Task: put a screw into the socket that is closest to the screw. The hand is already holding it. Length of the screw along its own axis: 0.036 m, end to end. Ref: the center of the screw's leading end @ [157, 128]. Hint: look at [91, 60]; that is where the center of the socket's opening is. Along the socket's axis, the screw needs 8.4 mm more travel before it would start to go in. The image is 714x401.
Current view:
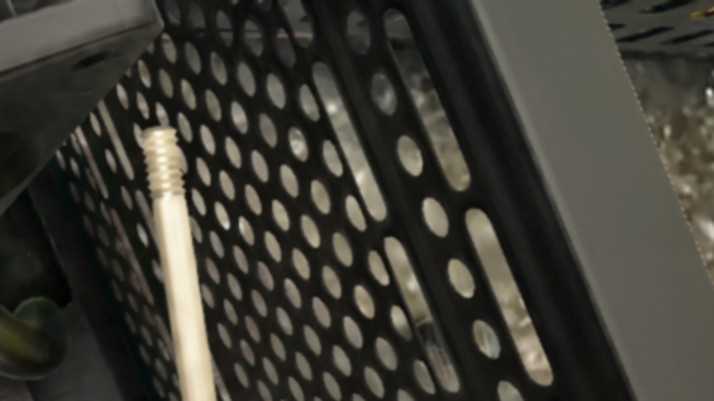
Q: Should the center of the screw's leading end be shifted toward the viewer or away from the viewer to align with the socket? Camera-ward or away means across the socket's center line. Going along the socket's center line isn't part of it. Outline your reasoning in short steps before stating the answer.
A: Leading end at [157, 128], socket at [91, 60]
Gap along the axis ≈ 8.4 mm
Pushed straight in, it lands at [121, 43]
Its miss has a component of 3.0 px toward the viewer
Scale that way ≈ 2.08 px/mm
Offset = 3.0 / 2.08 = 1.4 mm
Final answer: away

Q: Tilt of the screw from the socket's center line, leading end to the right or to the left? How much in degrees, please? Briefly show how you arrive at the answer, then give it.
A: Leading end at [157, 128]
20 mm back along its center line: [190, 341]
If it were straight, that would be at [241, 326]
The difference has a component of 53.2 px to the left
At about 10.72 px/mm, that's 53.2 / 10.72 = 5.0 mm
Its rear end leans asin(5.0 / 20) = 14° that way, so its leading end points to the right
Final answer: right, 14°

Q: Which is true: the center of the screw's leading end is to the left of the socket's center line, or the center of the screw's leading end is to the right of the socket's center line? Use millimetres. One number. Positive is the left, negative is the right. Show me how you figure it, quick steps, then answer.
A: Leading end at [157, 128], socket at [91, 60]
Gap along the axis ≈ 8.4 mm
Pushed straight in, it lands at [121, 43]
Its miss has a component of 34.5 px to the right
Scale that way ≈ 10.76 px/mm
Offset = 34.5 / 10.76 = 3.2 mm
Final answer: -3.2

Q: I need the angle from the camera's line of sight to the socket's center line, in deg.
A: 79°

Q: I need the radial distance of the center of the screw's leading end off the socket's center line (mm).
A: 3.5 mm
